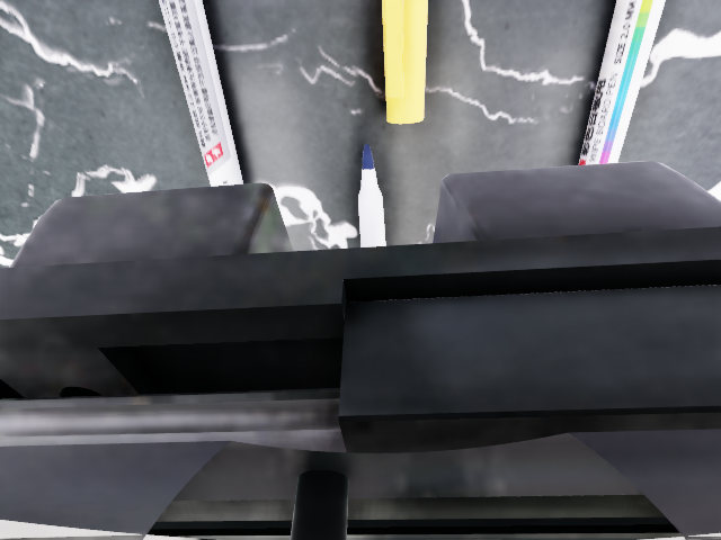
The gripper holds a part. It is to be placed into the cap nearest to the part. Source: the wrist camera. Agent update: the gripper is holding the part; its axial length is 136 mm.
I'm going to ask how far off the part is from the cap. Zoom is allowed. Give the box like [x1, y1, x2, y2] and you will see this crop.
[270, 90, 440, 260]
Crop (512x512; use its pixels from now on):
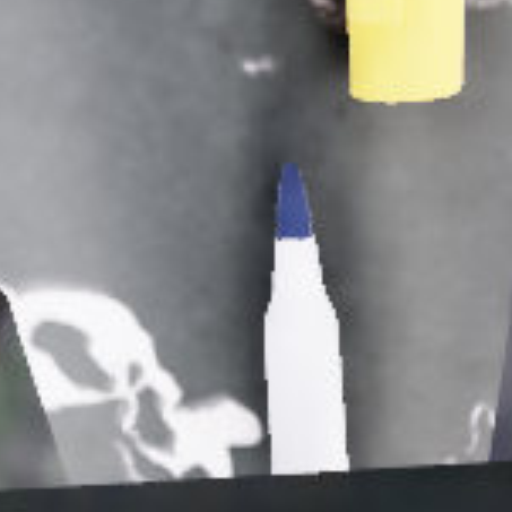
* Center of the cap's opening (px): x=406, y=91
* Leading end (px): x=289, y=161
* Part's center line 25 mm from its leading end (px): x=305, y=397
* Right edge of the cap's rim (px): x=453, y=88
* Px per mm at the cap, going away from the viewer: 1.9
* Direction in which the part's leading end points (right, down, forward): [-0.08, -0.90, -0.43]
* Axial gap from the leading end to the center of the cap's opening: 5.8 mm
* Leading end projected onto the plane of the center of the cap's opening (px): x=286, y=101
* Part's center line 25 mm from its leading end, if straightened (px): x=302, y=388
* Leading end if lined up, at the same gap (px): x=406, y=152
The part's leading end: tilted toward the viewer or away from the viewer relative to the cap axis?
Away
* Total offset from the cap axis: 11.9 mm
